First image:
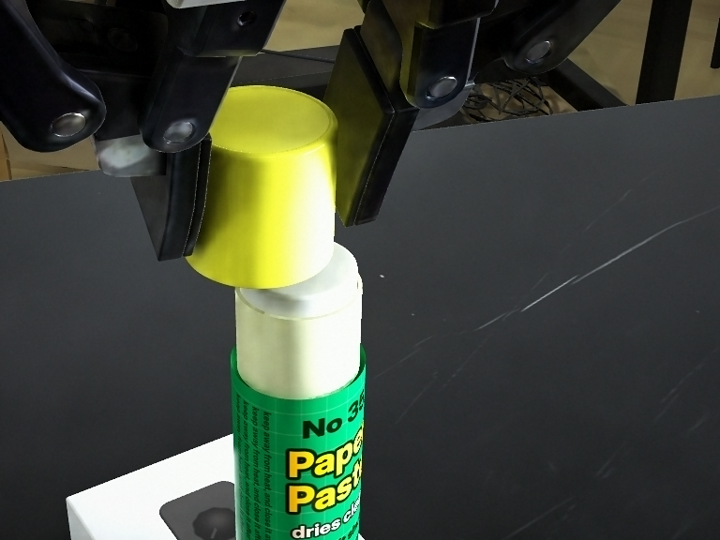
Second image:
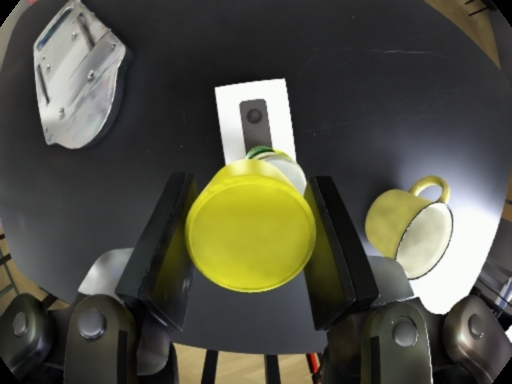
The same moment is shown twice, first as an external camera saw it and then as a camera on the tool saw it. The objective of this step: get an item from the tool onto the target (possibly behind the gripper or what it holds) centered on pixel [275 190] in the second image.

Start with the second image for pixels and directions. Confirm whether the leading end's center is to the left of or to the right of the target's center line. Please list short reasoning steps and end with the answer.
Leading end at (249, 202), target at (275, 190)
Gap along the axis ≈ 8.1 mm
Pushed straight on, it lands at (249, 196)
Its miss has a component of 25.9 px to the left
Scale that way ≈ 2.61 px/mm
Offset = 25.9 / 2.61 = 9.9 mm
Answer: Left
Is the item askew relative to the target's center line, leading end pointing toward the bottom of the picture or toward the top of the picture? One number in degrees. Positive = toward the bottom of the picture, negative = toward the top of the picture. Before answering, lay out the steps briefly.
Leading end at (249, 202)
20 mm back along its center line: (250, 226)
If it were straight, that would be at (249, 224)
The difference has a component of 1.9 px toward the bottom of the picture
At about 3.59 px/mm, that's 1.9 / 3.59 = 0.5 mm
Its tail end leans asin(0.5 / 20) = 1° that way, so its leading end points toward the top of the picture
Answer: -1
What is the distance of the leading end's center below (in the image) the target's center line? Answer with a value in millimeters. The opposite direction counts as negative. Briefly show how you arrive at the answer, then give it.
Leading end at (249, 202), target at (275, 190)
Gap along the axis ≈ 8.1 mm
Pushed straight on, it lands at (249, 196)
Its miss has a component of 6.1 px toward the bottom of the picture
Scale that way ≈ 2.53 px/mm
Offset = 6.1 / 2.53 = 2.4 mm
Answer: 2.4
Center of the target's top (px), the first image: (298, 263)
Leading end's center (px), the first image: (258, 246)
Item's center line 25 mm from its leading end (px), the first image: (259, 137)
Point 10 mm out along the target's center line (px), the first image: (299, 223)
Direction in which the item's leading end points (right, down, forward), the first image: [-0.05, 0.83, 0.56]
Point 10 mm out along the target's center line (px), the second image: (279, 197)
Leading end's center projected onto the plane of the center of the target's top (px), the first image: (258, 279)
